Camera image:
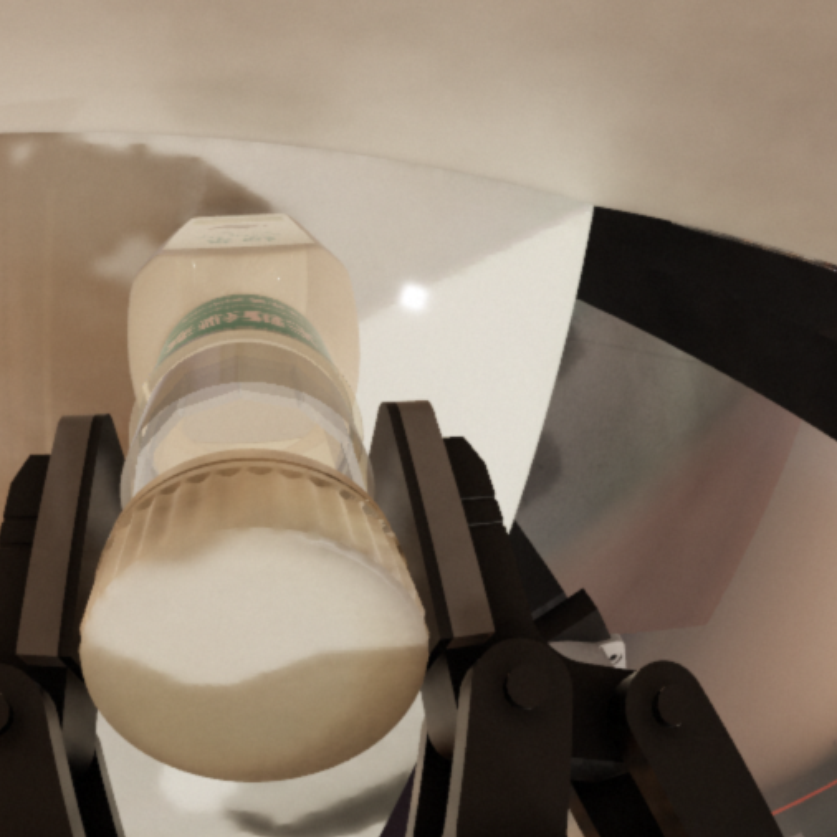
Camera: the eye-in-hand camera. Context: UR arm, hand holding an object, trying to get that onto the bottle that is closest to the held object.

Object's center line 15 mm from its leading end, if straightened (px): (256, 666)
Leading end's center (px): (252, 587)
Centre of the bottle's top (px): (248, 500)
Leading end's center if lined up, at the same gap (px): (250, 552)
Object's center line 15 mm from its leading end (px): (255, 658)
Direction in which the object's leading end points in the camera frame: [-0.06, -0.33, 0.94]
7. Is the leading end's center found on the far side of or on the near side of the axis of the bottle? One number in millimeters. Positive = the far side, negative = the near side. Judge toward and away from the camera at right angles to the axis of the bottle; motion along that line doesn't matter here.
+5.9
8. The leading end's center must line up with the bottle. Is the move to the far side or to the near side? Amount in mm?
Near side, 5.9 mm
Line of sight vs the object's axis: 34°
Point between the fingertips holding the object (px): (248, 472)
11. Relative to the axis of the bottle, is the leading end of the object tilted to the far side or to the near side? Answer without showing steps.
Far side
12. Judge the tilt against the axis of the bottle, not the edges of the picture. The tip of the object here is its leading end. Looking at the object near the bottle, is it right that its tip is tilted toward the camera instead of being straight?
No
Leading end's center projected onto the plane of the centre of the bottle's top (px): (250, 532)
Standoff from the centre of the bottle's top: 13.4 mm
